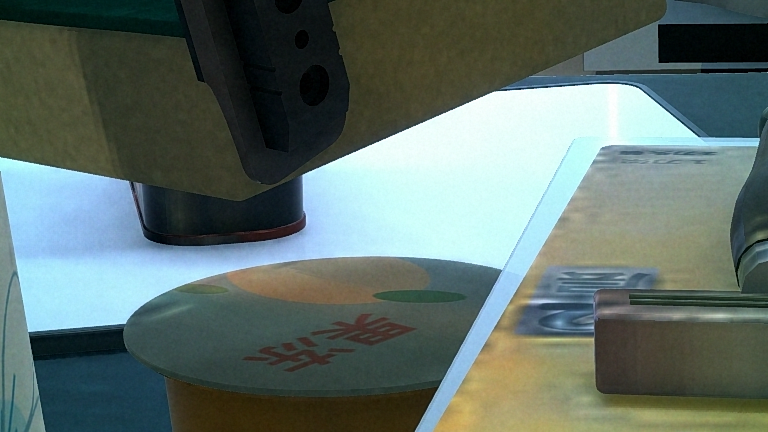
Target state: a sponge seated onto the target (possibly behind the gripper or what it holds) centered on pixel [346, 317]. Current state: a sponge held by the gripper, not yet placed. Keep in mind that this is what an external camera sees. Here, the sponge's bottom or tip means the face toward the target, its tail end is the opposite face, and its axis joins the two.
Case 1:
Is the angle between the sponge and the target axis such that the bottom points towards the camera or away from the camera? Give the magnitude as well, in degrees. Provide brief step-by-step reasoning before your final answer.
Bottom at (324, 87)
10 mm back along its center line: (317, 33)
If it were straight, that would be at (322, 32)
The difference has a component of 0.5 px towards the camera
At about 1.09 px/mm, that's 0.5 / 1.09 = 0.5 mm
Its tail end leans asin(0.5 / 10) = 3° that way, so its bottom points away from the camera
So: away, 3°
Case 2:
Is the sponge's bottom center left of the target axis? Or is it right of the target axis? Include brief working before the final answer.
Bottom at (324, 87), target at (346, 317)
Gap along the axis ≈ 43.9 mm
Pushed straight on, it lands at (335, 320)
Its miss has a component of 10.9 px left
Scale that way ≈ 5.43 px/mm
Offset = 10.9 / 5.43 = 2.0 mm
So: left
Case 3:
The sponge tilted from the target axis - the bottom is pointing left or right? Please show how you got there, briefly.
Bottom at (324, 87)
10 mm back along its center line: (317, 33)
If it were straight, that would be at (322, 32)
The difference has a component of 5.0 px left
At about 5.6 px/mm, that's 5.0 / 5.6 = 0.9 mm
Its tail end leans asin(0.9 / 10) = 5° that way, so its bottom points right
So: right
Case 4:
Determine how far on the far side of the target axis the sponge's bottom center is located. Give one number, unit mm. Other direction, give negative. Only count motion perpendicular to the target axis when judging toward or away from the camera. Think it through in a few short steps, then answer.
Bottom at (324, 87), target at (346, 317)
Gap along the axis ≈ 43.9 mm
Pushed straight on, it lands at (335, 320)
Its miss has a component of 1.8 px towards the camera
Scale that way ≈ 1.62 px/mm
Offset = 1.8 / 1.62 = 1.1 mm
So: -1.1
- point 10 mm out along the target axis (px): (343, 265)
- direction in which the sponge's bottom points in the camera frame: [0.13, 0.94, 0.31]
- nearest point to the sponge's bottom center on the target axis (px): (335, 85)
